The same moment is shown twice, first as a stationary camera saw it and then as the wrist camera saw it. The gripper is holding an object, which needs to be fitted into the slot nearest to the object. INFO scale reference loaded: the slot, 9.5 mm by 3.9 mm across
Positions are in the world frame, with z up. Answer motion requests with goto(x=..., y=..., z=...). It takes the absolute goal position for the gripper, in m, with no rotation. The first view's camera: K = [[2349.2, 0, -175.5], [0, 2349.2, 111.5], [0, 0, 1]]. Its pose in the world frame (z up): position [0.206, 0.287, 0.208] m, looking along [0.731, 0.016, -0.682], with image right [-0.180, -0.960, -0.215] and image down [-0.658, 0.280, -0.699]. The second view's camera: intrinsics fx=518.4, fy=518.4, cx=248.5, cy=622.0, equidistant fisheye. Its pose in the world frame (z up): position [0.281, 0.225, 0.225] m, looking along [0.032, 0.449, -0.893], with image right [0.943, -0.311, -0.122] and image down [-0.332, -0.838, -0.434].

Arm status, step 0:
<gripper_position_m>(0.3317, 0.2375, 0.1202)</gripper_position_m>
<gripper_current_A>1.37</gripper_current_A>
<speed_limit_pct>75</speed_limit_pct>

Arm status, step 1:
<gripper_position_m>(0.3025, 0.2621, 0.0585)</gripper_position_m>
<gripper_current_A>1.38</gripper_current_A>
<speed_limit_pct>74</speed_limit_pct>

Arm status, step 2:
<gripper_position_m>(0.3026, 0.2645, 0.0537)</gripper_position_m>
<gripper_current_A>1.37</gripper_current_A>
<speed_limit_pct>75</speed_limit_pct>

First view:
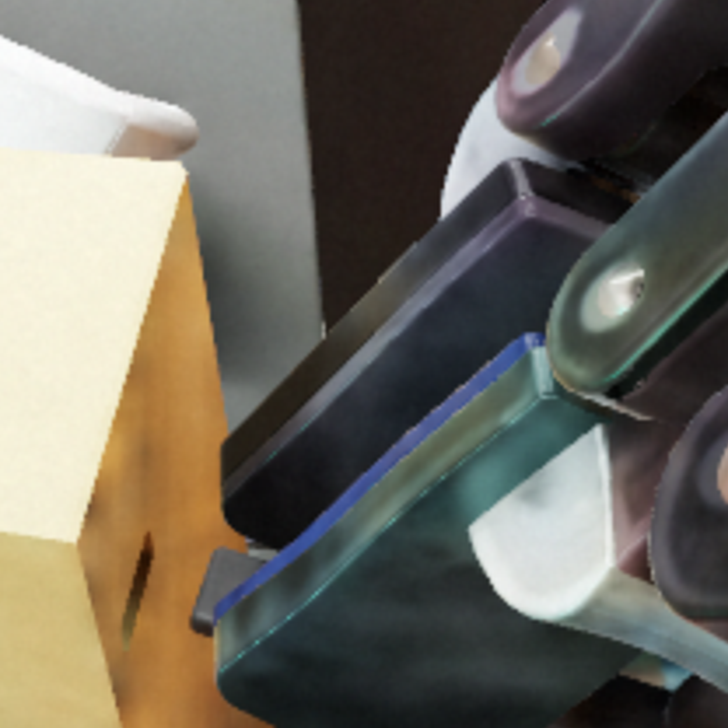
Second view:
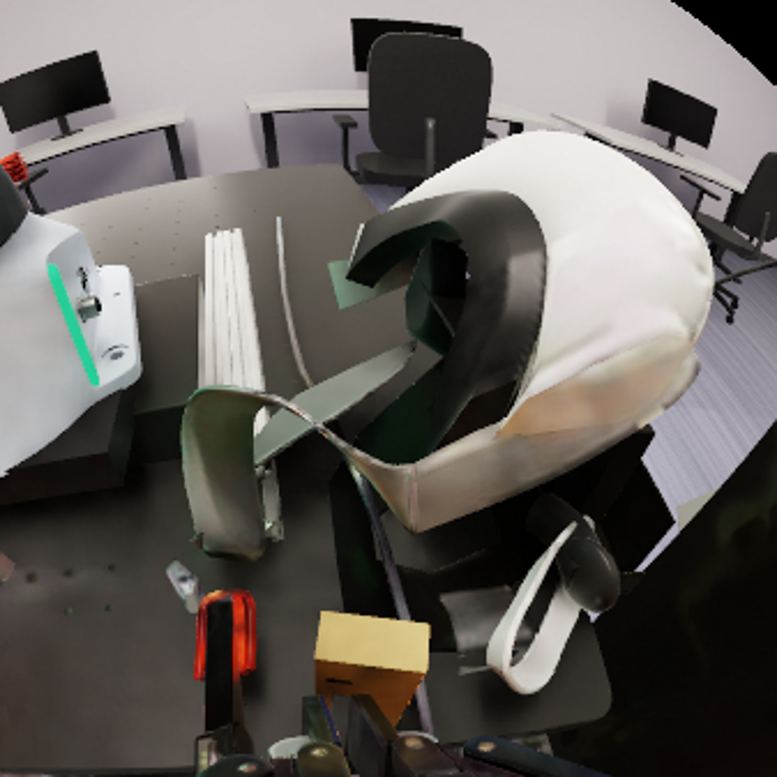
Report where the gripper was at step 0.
(0.3317, 0.2375, 0.1202)

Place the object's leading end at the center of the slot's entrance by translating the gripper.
goto(x=0.3026, y=0.2693, z=0.0554)
